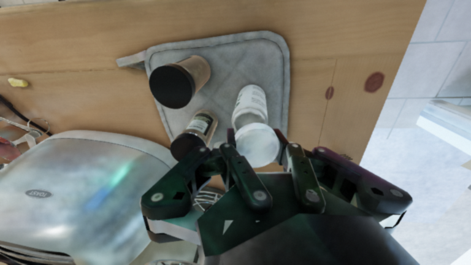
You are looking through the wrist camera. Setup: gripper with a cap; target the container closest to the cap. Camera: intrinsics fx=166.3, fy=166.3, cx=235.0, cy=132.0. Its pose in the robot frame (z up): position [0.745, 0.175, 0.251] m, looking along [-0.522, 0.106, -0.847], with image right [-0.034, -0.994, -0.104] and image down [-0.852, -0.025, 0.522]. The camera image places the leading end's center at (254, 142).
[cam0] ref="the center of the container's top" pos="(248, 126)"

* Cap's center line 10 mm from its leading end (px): (256, 148)
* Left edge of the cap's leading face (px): (232, 143)
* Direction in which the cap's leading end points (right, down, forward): [-0.05, -0.47, 0.88]
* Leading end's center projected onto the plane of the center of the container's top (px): (254, 130)
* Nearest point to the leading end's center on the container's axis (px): (248, 138)
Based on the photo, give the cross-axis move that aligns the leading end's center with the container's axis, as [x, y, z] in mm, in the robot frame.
[4.0, 6.4, 0.0]
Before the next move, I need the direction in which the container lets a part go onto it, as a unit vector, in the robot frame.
[0.00, 0.00, -1.00]
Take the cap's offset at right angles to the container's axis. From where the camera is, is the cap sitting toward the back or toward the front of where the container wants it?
back
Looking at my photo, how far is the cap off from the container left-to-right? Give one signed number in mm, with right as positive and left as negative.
+6.5 mm
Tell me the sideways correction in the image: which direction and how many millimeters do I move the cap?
Left, 6.5 mm
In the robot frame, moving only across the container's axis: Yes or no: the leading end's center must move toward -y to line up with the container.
No
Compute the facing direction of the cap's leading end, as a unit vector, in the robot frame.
[-0.06, 0.16, -0.99]
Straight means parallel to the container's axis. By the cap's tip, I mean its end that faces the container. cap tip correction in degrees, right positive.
9
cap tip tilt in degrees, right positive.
-9
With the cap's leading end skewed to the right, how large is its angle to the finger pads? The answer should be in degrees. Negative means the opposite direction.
0
